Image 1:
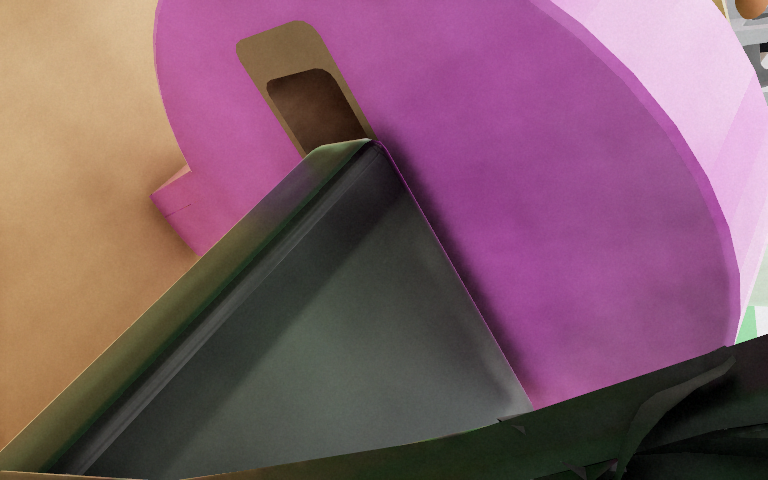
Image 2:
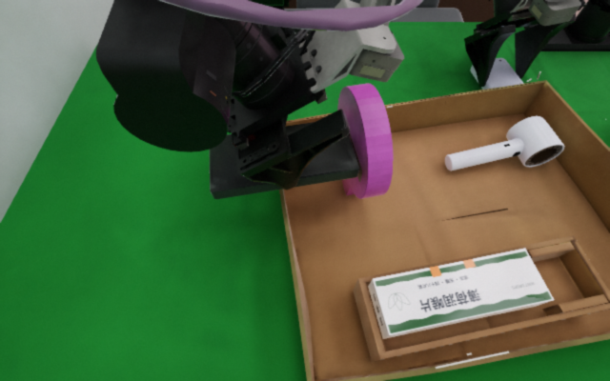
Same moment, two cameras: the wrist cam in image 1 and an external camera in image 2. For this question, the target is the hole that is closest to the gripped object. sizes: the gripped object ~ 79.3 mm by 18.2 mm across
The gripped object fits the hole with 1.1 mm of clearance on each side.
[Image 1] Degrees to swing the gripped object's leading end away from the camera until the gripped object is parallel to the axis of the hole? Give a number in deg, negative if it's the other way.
-0.5
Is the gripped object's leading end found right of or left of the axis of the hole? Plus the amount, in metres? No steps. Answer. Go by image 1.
right, 0.0152 m
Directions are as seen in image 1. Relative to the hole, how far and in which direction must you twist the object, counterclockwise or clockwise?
Twist it 1.9° clockwise.
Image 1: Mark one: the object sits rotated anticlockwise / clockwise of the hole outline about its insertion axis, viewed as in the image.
anticlockwise
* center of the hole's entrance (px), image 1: (390,238)
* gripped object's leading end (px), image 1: (441,288)
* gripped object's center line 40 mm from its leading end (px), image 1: (329,446)
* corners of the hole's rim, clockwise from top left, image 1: (260,82), (327,65), (497,366), (432,352)
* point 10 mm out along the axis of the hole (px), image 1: (364,270)
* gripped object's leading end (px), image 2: (350,146)
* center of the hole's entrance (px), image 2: (350,144)
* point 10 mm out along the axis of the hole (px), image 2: (342,145)
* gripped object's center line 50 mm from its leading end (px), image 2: (308,152)
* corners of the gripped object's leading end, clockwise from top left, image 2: (343,117), (360,168), (358,177), (342,127)
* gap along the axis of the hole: 0.0032 m
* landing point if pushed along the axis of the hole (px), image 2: (353,145)
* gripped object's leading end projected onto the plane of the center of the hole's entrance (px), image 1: (448,278)
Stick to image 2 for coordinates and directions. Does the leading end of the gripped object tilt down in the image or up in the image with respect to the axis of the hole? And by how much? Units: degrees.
down, 0.6°
